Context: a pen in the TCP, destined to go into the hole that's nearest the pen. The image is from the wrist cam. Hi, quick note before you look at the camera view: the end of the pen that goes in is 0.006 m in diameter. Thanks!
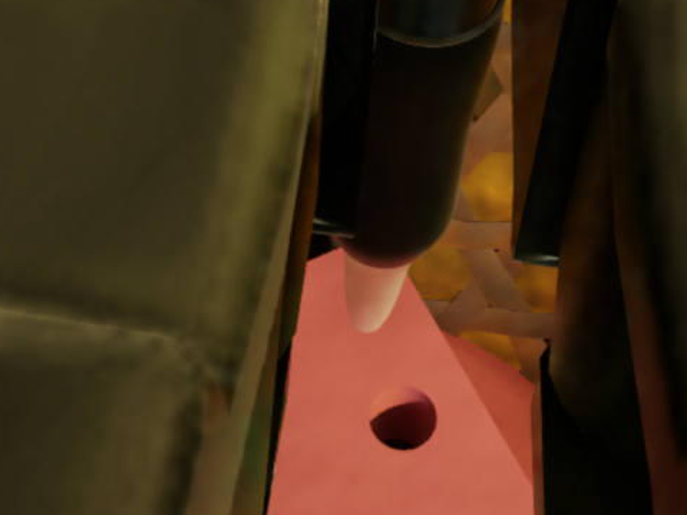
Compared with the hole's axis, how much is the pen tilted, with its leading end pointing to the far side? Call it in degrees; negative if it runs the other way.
0.0

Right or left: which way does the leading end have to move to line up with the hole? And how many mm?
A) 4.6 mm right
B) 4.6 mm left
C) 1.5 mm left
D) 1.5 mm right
A

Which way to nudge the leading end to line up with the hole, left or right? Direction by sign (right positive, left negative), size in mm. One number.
4.6

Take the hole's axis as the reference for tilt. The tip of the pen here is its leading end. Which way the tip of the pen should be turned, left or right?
It should be turned to the right.

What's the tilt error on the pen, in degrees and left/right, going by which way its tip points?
1.9° left

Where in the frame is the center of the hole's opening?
(402, 417)

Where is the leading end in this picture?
(366, 319)

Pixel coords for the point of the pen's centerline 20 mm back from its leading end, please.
(386, 205)

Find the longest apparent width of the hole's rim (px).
69

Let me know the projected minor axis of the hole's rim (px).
64

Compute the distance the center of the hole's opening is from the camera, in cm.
17.4 cm

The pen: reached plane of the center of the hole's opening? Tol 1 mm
No

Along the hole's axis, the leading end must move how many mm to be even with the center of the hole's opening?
19.7 mm

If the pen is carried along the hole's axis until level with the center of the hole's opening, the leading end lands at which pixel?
(356, 410)
